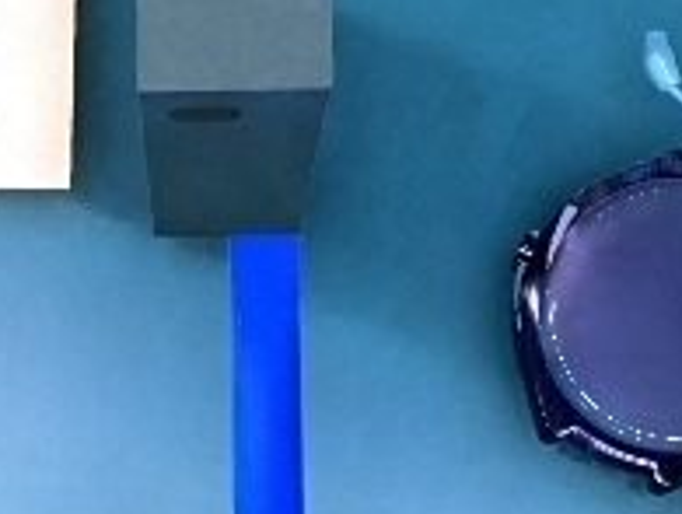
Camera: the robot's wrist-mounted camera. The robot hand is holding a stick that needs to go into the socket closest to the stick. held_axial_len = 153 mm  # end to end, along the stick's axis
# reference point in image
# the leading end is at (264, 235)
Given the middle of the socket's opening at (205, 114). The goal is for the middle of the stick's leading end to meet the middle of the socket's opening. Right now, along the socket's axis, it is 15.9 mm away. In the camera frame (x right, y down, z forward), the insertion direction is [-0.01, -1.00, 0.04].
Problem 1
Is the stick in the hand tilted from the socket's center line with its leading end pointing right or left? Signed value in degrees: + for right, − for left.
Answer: 0
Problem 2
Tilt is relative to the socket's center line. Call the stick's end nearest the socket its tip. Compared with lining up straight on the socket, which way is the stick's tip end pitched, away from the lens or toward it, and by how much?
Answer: Away from the lens, 13°
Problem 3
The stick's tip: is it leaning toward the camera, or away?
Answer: away
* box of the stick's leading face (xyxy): [229, 232, 299, 239]
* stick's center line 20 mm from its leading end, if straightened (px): (266, 400)
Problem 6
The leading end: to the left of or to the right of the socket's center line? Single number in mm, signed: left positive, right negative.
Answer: -7.1
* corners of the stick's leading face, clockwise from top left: (229, 234), (299, 232), (298, 237), (230, 239)
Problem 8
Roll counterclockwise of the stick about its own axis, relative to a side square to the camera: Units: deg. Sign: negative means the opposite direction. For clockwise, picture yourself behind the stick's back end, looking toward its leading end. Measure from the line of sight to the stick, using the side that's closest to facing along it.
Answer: 0
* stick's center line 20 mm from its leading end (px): (266, 390)
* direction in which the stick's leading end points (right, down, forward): [0.00, -0.96, 0.27]
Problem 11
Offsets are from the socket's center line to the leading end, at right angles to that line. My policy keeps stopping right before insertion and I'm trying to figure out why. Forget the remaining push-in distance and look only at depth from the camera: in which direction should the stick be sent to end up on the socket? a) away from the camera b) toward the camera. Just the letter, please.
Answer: a
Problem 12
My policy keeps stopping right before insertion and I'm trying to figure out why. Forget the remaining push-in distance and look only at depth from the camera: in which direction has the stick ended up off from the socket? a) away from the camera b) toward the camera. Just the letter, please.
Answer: b
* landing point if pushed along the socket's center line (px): (263, 105)
